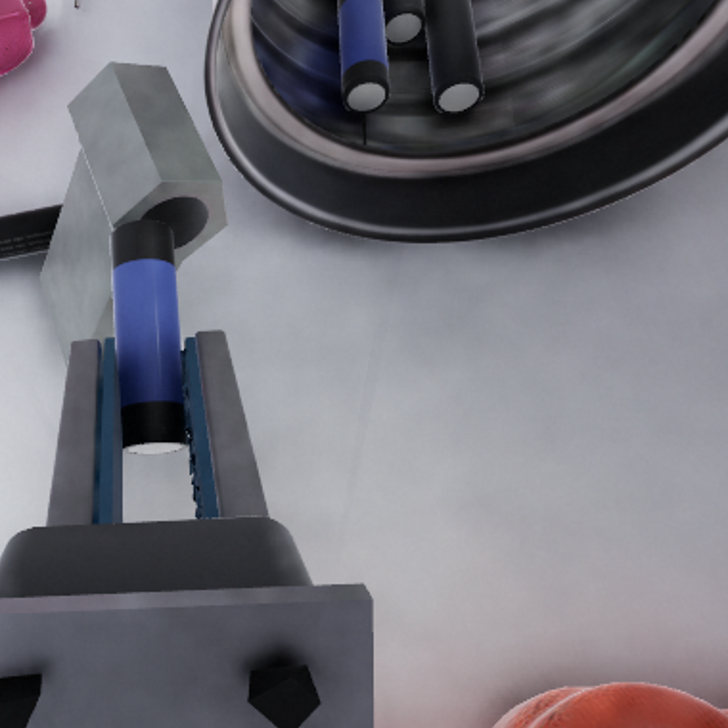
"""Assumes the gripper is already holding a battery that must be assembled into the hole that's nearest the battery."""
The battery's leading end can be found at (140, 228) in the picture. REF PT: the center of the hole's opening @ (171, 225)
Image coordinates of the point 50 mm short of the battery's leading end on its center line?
(154, 447)
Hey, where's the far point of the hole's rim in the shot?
(180, 247)
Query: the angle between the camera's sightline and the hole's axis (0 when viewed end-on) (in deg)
51.2°
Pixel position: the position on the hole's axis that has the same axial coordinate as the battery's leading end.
(173, 229)
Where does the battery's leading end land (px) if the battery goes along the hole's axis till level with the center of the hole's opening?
(138, 223)
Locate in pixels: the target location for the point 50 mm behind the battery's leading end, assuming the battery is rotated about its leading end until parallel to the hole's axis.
(215, 416)
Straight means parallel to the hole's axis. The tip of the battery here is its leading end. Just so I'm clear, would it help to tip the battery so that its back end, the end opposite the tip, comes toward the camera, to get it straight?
Yes
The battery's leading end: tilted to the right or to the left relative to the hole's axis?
Right
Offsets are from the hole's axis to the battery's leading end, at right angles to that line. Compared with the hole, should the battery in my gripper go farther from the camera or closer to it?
It should go farther from the camera.
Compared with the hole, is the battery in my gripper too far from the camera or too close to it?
It's too close to the camera.
